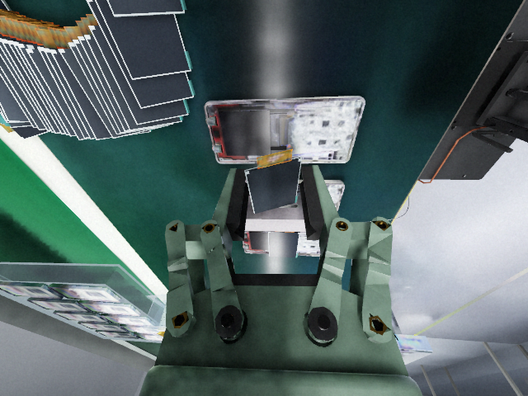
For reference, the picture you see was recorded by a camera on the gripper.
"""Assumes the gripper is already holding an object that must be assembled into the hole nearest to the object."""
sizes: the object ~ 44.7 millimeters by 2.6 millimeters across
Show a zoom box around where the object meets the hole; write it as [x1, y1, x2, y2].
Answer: [230, 120, 330, 220]
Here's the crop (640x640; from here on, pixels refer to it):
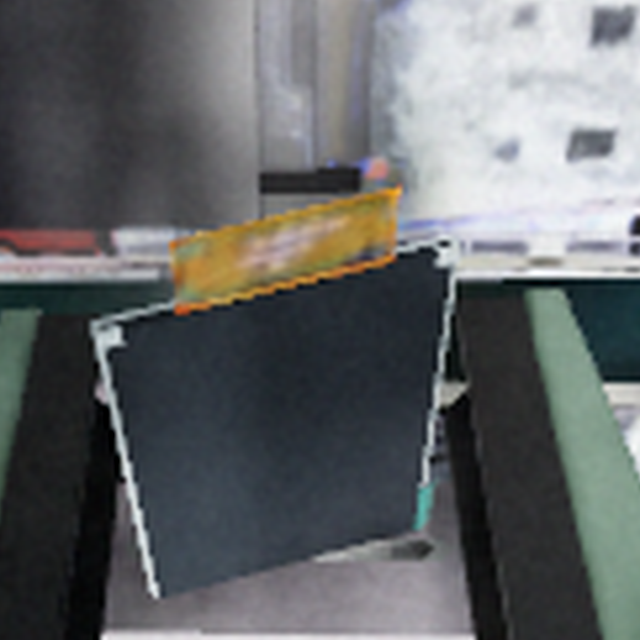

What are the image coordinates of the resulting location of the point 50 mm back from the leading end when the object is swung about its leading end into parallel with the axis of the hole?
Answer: (284, 401)

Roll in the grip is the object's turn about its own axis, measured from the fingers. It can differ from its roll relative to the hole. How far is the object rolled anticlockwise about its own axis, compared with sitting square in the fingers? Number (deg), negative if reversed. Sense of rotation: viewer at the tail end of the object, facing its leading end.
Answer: 16.2

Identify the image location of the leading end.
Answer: (292, 559)

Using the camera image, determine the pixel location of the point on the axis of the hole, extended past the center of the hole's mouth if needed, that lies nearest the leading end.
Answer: (287, 545)

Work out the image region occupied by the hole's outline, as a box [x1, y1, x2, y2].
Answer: [145, 539, 434, 559]

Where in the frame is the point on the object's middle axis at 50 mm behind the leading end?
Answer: (283, 347)

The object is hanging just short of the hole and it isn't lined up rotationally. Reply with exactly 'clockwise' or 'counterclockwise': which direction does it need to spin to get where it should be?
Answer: clockwise

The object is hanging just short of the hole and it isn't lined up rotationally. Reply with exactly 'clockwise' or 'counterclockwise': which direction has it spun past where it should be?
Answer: counterclockwise

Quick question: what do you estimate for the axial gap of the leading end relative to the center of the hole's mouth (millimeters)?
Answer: 2 mm

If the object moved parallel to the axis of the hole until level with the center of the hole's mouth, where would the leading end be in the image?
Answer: (292, 563)

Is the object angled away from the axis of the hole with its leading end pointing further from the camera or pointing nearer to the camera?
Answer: Nearer

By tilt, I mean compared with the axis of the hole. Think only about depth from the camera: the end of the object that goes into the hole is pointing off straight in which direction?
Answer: Toward the camera

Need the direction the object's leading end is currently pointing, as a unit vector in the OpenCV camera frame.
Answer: [0.08, 0.55, 0.83]

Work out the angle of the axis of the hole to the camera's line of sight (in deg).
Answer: 22.3 degrees

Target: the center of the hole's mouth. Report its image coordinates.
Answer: (288, 549)

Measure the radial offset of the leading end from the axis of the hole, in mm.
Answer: 3 mm
